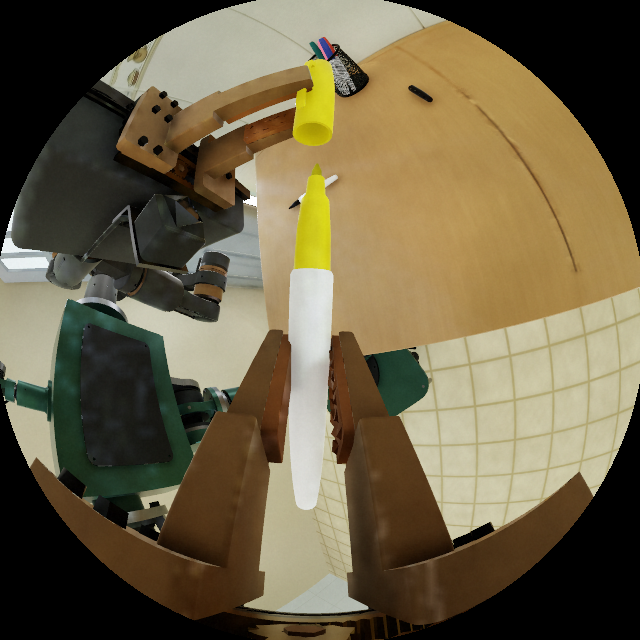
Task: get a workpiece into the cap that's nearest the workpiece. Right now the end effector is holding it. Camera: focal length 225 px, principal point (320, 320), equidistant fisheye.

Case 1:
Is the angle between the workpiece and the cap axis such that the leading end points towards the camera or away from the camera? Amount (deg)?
1.3° towards
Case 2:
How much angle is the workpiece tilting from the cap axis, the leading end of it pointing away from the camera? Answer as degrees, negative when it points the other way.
-1.3
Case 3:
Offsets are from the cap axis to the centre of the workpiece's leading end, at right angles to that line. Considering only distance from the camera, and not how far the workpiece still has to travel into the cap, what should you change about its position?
Move it closer to the camera
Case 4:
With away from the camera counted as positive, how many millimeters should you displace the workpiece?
-2.3 mm
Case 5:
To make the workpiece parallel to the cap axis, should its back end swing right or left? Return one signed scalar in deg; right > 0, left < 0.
-0.9
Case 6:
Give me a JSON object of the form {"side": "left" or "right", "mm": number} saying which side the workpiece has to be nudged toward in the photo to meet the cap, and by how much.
{"side": "left", "mm": 2.4}
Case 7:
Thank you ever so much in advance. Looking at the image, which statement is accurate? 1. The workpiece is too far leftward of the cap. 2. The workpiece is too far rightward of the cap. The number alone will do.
2
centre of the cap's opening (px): (312, 134)
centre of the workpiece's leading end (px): (317, 164)
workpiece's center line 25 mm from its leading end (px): (313, 234)
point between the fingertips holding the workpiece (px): (310, 351)
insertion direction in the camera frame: [0.05, -1.00, -0.04]
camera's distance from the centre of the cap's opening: 8.4 cm
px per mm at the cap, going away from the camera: 1.9
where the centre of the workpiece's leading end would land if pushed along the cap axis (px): (319, 138)
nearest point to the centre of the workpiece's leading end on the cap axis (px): (309, 159)
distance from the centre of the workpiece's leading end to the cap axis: 3.3 mm
